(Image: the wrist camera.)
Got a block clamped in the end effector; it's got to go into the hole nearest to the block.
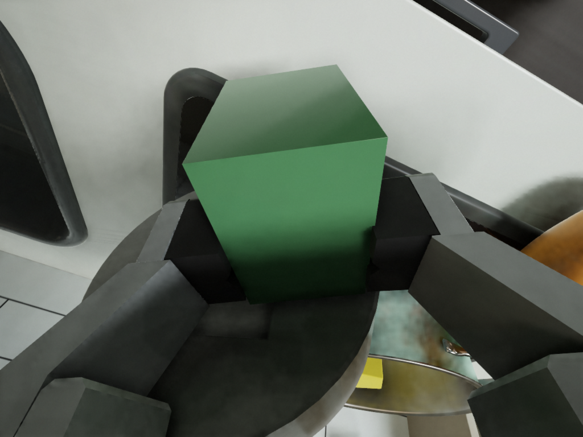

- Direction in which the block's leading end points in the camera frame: [0.12, 0.72, 0.68]
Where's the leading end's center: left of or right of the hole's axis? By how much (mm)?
Right, 21.2 mm
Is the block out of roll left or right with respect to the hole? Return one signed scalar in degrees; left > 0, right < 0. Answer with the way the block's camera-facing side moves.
-9
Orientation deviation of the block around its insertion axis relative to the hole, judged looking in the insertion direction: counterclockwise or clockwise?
counterclockwise
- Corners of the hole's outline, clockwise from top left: (204, 208), (291, 205), (267, 339), (138, 330)
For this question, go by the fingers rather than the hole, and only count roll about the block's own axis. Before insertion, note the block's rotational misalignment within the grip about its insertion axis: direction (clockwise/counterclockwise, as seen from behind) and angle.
Counterclockwise, 2°
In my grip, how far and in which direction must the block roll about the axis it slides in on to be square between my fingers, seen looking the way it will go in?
2° clockwise
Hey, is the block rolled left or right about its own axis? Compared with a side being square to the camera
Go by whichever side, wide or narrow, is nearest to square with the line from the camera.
Left
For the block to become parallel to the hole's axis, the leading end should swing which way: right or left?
Right
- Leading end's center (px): (301, 237)
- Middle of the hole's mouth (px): (227, 257)
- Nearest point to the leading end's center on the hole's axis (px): (226, 254)
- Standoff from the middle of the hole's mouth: 1.3 mm
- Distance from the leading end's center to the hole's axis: 21.5 mm
